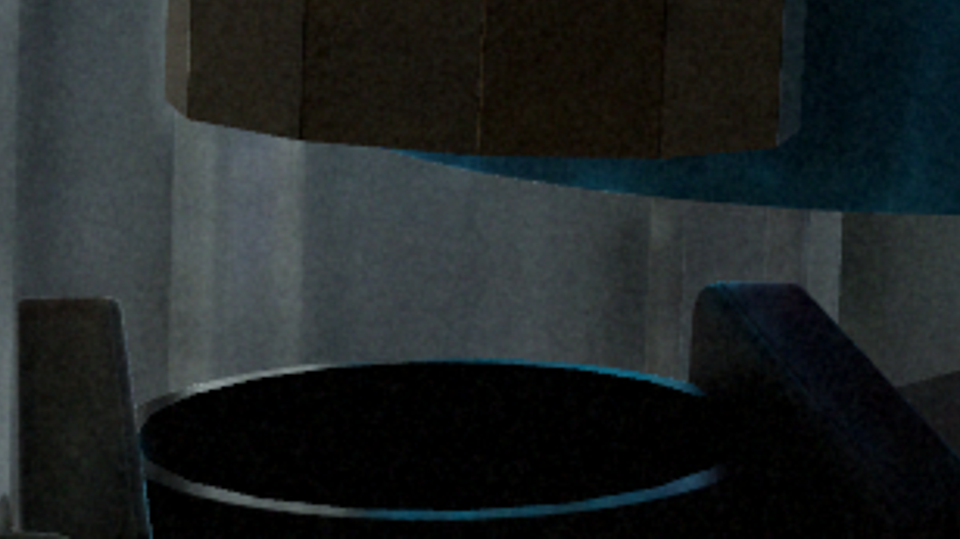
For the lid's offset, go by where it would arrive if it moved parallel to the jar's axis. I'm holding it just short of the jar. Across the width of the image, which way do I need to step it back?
To the right.
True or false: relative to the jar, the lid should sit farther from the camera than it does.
False
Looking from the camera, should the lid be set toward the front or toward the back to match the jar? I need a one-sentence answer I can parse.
It should be set toward the front.
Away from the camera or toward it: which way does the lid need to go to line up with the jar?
toward
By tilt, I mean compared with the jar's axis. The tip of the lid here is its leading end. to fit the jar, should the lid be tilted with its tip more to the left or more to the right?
right
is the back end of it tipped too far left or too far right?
right
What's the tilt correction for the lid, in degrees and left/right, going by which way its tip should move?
4° right
